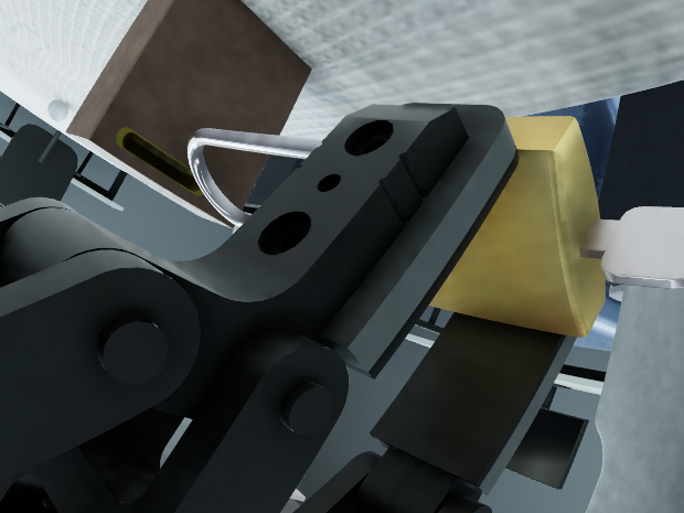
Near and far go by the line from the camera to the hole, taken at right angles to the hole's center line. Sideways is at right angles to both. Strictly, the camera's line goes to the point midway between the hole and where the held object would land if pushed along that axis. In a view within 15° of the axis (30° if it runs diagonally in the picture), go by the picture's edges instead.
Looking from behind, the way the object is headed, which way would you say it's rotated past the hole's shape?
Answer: Clockwise.

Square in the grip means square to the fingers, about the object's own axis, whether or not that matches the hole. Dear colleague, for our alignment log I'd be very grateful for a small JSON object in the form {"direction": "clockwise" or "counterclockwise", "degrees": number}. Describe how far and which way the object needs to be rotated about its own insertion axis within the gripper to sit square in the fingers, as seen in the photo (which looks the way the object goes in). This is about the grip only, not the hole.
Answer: {"direction": "counterclockwise", "degrees": 11.3}

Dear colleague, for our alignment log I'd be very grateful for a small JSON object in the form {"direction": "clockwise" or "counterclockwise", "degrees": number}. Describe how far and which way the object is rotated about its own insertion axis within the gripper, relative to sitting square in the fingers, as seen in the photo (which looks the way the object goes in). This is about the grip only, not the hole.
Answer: {"direction": "clockwise", "degrees": 11.3}

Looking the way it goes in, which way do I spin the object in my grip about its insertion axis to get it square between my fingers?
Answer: Counterclockwise
